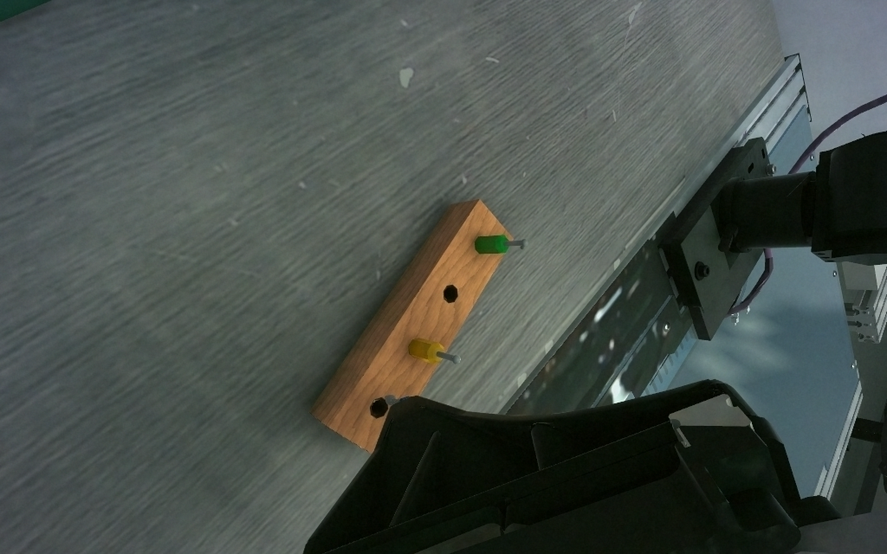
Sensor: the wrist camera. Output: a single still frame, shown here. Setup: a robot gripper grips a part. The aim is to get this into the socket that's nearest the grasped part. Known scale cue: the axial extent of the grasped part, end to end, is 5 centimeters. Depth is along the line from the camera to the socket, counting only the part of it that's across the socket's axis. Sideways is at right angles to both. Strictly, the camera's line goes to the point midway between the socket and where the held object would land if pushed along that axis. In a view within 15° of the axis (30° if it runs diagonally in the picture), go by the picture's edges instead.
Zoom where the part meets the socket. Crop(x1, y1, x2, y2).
crop(310, 350, 410, 450)
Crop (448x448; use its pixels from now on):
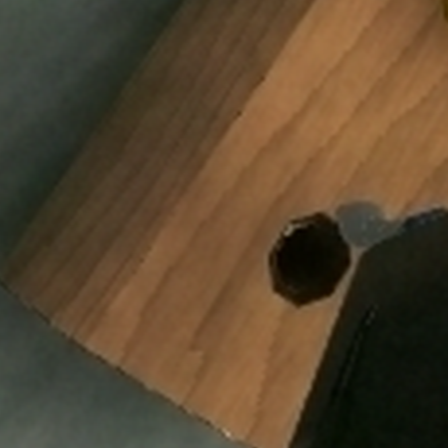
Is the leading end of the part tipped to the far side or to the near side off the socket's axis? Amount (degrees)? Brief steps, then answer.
If it were straight, the part would be seen about 32° from end-on
It's seen about 32° from end-on
Its tail end leans 32 - 32 = 0°
=> 0°
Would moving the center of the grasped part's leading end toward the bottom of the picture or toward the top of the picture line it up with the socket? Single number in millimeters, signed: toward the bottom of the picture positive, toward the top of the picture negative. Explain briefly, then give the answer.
Leading end at (341, 212), socket at (310, 259)
Gap along the axis ≈ 5.4 mm
Pushed straight in, it lands at (315, 199)
Its miss has a component of 56.0 px toward the top of the picture
Scale that way ≈ 10.39 px/mm
Offset = 56.0 / 10.39 = 5.4 mm
=> 5.4
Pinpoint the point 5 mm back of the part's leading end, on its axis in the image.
(365, 225)
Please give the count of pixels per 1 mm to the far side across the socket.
8.4
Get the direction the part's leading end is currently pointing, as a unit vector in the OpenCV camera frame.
[-0.57, -0.03, 0.82]
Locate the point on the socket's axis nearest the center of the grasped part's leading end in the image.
(336, 273)
